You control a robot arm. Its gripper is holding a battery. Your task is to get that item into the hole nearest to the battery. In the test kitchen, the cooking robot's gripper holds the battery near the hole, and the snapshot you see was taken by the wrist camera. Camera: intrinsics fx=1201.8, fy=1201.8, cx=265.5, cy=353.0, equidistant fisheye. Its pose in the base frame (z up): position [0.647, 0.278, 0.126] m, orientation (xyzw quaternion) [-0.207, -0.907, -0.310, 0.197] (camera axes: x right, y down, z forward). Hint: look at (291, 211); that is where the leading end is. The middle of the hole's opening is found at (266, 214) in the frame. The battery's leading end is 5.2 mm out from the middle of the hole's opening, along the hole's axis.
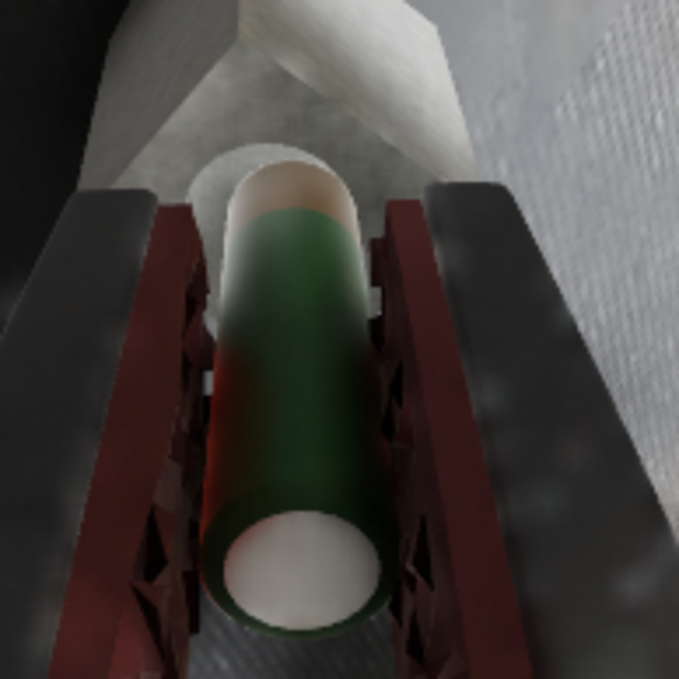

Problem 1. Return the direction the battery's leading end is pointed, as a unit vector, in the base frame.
[-0.45, 0.19, -0.87]
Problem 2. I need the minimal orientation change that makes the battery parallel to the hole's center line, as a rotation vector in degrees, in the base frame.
[-9, 2, 5]
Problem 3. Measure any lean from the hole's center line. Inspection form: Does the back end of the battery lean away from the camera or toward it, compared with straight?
The back end leans 11° toward the camera.
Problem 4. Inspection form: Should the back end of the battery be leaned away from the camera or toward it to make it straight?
The back end should be leaned 11° away from the camera.
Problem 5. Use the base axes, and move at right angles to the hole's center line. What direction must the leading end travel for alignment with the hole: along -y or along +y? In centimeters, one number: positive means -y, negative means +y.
-0.32
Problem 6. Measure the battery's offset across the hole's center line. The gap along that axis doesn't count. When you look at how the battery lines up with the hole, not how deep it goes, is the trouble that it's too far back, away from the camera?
No
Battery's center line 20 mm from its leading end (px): (295, 331)
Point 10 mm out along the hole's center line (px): (267, 285)
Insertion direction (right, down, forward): [-0.01, -0.66, 0.76]
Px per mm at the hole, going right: 11.6
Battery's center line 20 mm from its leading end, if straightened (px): (299, 377)
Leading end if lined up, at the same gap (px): (267, 249)
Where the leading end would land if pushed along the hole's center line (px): (289, 176)
